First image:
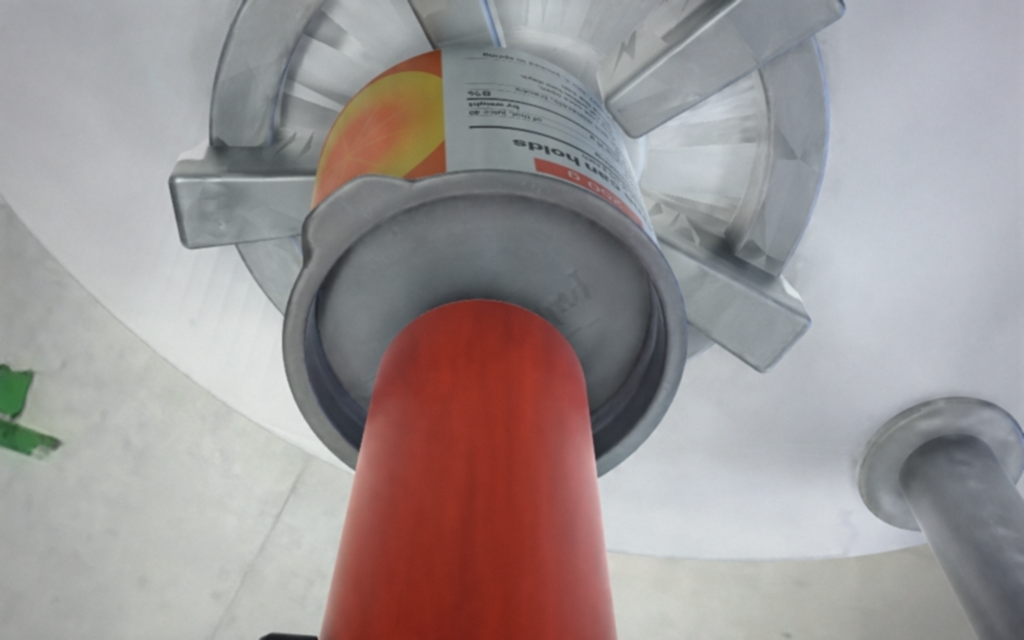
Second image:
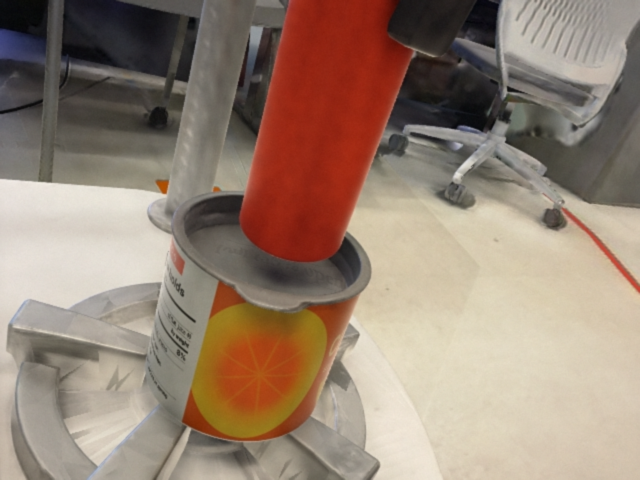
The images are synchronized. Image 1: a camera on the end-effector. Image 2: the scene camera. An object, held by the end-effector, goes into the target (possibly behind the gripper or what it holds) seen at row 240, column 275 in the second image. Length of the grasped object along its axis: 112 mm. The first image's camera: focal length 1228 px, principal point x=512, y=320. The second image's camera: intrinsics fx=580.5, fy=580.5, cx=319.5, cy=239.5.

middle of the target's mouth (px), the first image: x=486, y=353
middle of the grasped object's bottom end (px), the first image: x=480, y=391
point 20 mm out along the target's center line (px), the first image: x=490, y=428
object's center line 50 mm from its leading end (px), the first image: x=472, y=580
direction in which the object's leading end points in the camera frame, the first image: [0.00, -0.43, 0.90]
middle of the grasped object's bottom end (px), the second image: x=290, y=230
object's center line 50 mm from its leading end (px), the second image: x=333, y=88
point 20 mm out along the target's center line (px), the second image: x=293, y=186
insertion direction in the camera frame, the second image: [-0.31, 0.84, 0.45]
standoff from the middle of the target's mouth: 0.30 cm
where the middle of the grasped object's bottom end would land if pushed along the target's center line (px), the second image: x=287, y=238
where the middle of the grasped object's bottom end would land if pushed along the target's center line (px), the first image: x=480, y=380
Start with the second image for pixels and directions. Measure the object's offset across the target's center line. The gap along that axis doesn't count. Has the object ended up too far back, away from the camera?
Yes
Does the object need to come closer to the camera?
Yes.
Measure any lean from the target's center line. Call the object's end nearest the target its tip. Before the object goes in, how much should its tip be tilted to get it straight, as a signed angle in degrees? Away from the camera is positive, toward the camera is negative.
-7°
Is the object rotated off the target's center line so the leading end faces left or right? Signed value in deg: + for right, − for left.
+2
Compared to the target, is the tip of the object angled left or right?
Right.
